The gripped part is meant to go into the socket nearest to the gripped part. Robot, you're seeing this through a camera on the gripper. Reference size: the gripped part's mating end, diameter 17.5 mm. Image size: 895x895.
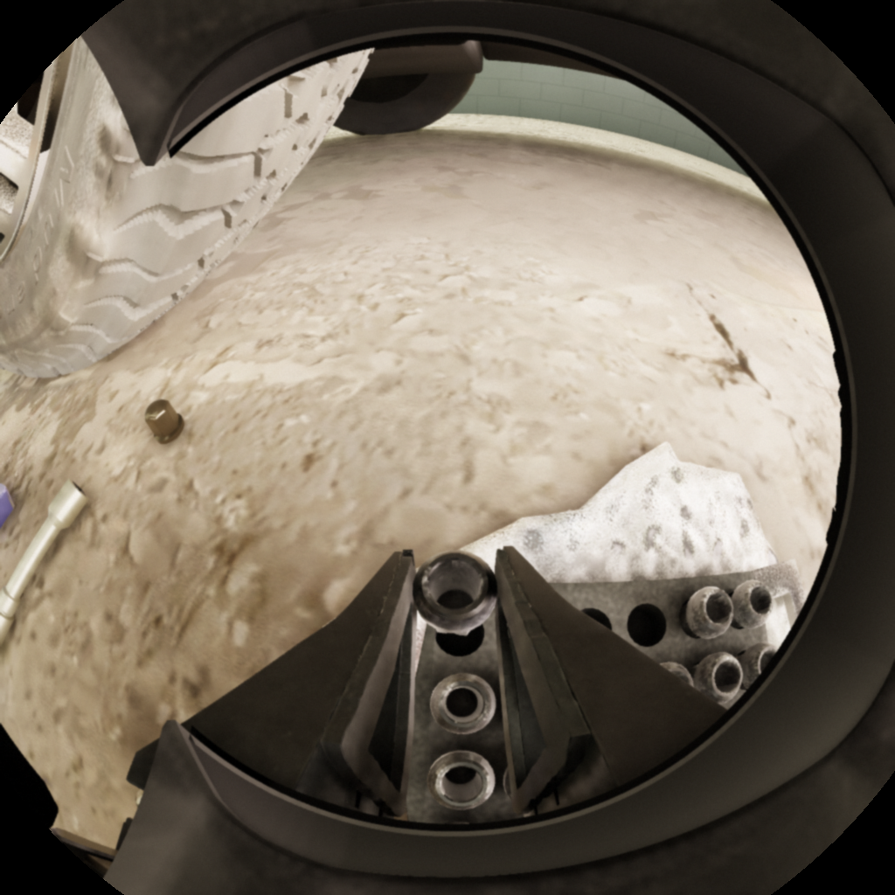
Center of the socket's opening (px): (459, 632)
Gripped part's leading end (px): (455, 610)
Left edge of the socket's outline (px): (434, 632)
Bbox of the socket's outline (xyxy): [434, 609, 484, 656]
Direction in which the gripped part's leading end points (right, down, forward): [0.02, 0.62, 0.78]
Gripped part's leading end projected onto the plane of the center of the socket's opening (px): (454, 626)
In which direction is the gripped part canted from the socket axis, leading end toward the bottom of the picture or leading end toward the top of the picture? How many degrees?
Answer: Down, 1 deg
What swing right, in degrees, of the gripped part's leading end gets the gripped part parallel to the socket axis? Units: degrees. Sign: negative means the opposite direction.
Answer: -1
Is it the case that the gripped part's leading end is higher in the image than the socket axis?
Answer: Yes
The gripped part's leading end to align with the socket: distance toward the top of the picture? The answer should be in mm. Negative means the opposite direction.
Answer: -2
